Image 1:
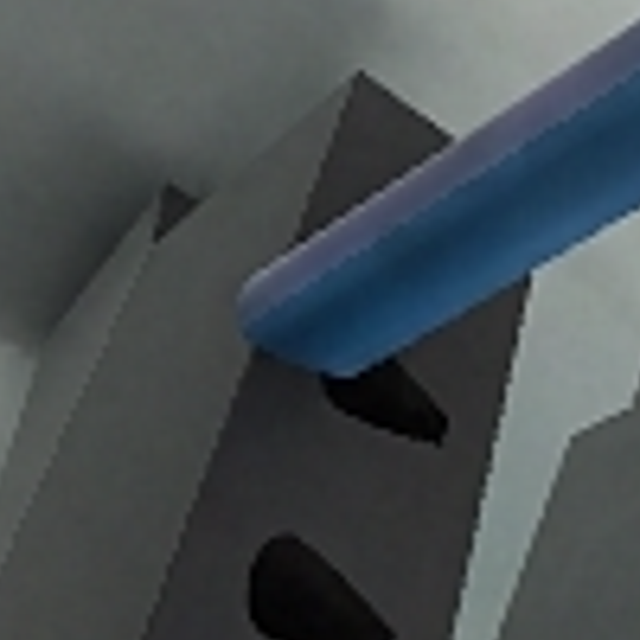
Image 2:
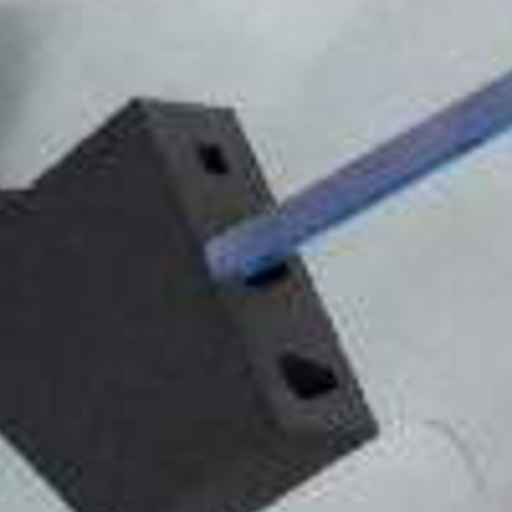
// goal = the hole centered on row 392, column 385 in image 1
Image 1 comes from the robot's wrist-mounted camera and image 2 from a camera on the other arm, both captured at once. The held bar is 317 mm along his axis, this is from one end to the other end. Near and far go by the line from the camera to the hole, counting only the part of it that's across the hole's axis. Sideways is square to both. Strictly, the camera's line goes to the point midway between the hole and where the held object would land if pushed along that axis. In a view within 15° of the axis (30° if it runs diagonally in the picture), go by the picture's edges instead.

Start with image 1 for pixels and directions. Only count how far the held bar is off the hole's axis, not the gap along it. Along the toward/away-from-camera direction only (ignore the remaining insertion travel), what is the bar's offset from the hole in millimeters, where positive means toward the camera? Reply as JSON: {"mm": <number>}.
{"mm": 7.0}
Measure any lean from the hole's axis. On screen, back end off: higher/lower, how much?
Lower, 4°
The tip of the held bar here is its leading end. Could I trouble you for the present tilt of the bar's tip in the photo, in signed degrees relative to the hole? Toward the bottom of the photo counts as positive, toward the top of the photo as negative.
-4°
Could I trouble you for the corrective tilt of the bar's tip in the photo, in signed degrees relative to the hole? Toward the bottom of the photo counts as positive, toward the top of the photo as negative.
+4°
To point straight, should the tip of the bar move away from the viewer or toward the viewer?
toward
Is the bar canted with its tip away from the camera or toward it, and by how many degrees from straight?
Tip away from the camera, 6°
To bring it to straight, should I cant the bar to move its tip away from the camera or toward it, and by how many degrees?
Tip toward the camera, 6°
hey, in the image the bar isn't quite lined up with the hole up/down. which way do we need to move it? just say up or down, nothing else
down
